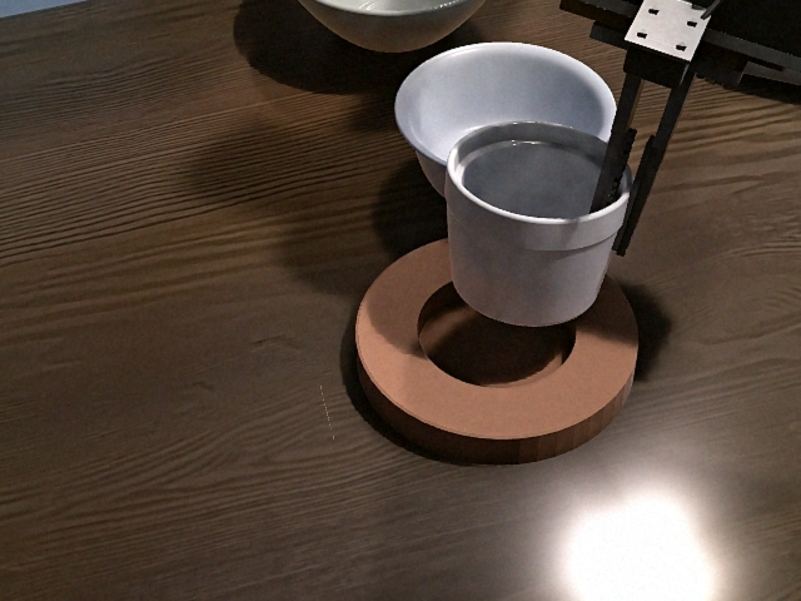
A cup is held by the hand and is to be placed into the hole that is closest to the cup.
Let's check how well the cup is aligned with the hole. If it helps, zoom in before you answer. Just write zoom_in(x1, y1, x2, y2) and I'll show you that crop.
zoom_in(390, 130, 710, 450)
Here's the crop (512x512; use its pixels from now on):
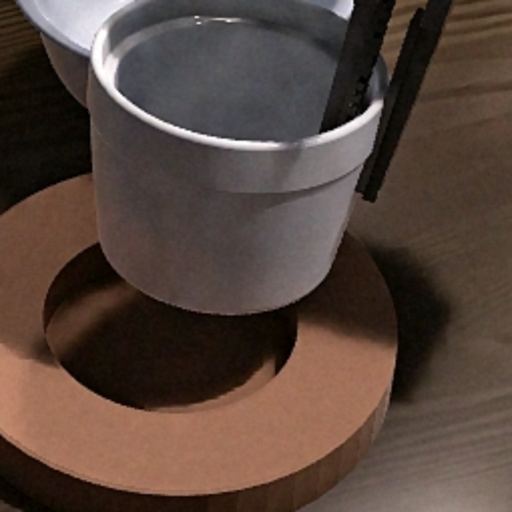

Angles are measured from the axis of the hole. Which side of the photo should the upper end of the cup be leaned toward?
The left.

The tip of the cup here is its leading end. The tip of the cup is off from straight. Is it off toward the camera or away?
toward

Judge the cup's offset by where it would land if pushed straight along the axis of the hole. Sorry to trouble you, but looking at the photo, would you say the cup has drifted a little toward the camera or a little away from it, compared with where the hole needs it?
away

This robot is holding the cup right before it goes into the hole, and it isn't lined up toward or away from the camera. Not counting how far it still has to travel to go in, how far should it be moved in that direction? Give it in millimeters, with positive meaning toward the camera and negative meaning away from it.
+14.1 mm

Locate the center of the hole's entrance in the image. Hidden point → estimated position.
x=170, y=316

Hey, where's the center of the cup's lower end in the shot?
x=214, y=244

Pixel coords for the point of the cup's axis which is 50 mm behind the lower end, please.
x=233, y=106

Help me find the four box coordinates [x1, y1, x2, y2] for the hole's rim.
[43, 228, 298, 412]

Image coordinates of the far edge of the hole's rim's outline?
x=176, y=228

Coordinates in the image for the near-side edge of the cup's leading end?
x=211, y=317

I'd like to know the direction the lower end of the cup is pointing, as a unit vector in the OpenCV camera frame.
[-0.05, 0.79, 0.62]

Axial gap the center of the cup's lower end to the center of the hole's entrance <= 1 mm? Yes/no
no

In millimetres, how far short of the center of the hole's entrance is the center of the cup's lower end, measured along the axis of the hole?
17.9 mm

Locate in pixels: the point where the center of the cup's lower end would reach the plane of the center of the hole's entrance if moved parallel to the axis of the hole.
x=211, y=286
